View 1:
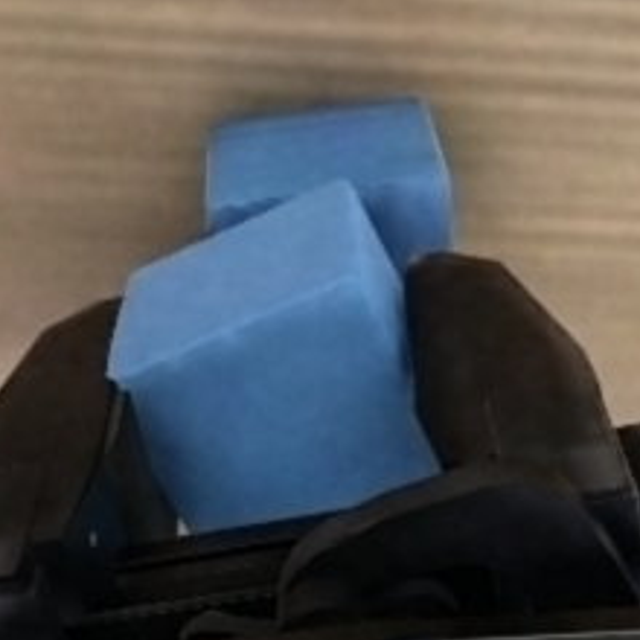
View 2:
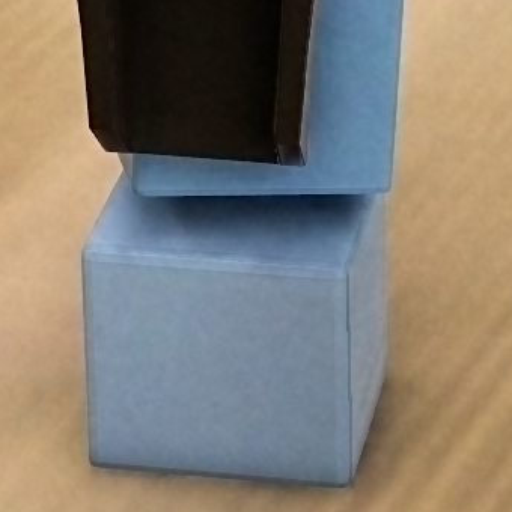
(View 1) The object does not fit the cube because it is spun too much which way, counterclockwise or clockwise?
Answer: counterclockwise
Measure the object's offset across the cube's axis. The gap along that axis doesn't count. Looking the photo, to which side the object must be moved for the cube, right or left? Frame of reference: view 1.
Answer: Right
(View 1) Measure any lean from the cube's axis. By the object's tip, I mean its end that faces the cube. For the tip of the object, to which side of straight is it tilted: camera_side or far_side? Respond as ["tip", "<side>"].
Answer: ["tip", "far_side"]
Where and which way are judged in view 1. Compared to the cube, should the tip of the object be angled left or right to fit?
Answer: Left.
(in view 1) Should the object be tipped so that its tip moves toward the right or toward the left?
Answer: Its tip should move toward the left.
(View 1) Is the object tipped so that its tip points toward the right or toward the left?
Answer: Its tip points toward the right.
